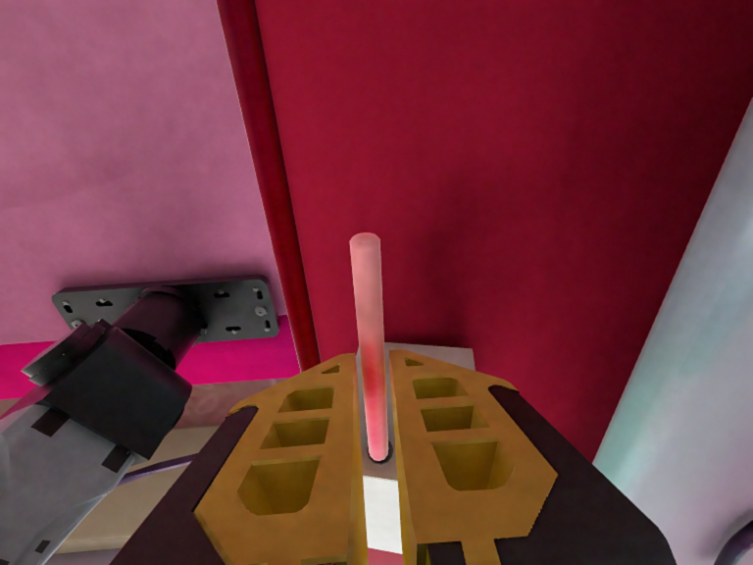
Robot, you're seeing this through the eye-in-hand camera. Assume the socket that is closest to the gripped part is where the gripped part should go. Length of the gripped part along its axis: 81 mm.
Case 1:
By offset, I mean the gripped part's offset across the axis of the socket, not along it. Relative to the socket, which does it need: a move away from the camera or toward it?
away
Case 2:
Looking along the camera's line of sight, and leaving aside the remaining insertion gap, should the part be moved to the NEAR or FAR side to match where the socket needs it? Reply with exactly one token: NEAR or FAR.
FAR
